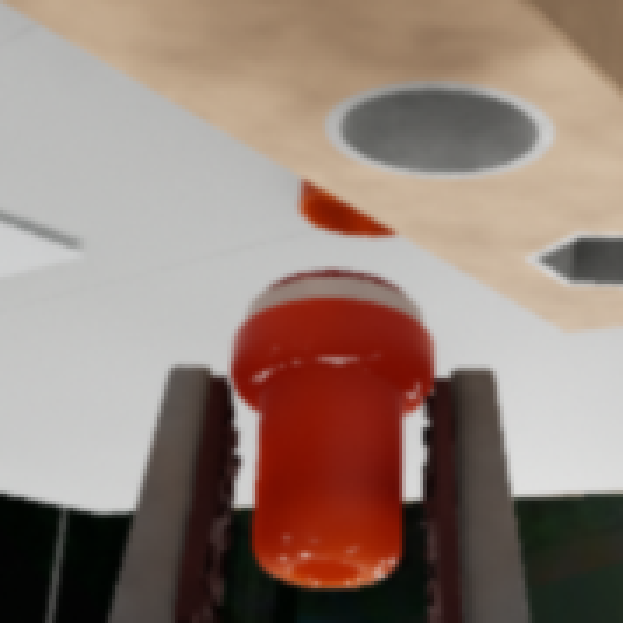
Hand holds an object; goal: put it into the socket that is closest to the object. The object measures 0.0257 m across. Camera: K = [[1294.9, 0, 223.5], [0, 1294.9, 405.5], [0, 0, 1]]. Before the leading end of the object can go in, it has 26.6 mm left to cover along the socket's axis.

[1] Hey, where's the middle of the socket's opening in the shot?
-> (438, 133)
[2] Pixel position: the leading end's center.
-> (334, 310)
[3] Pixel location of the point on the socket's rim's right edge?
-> (538, 139)
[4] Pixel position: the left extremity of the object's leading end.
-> (249, 308)
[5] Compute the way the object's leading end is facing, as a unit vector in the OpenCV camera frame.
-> [0.06, -0.90, 0.42]
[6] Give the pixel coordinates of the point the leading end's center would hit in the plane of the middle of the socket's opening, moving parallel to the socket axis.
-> (352, 119)
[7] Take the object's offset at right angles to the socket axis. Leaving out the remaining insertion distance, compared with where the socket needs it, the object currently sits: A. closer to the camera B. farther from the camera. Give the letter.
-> A
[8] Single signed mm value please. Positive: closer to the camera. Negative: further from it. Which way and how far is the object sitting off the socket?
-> 2.8
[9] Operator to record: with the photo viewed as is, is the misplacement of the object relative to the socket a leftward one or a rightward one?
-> Leftward
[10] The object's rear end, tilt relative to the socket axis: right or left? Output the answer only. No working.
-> right
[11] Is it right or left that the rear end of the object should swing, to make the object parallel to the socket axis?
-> left
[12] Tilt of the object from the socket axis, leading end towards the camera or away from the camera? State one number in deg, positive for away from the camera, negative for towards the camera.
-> 12.7
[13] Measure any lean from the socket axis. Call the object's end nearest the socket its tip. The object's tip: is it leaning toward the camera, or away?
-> away
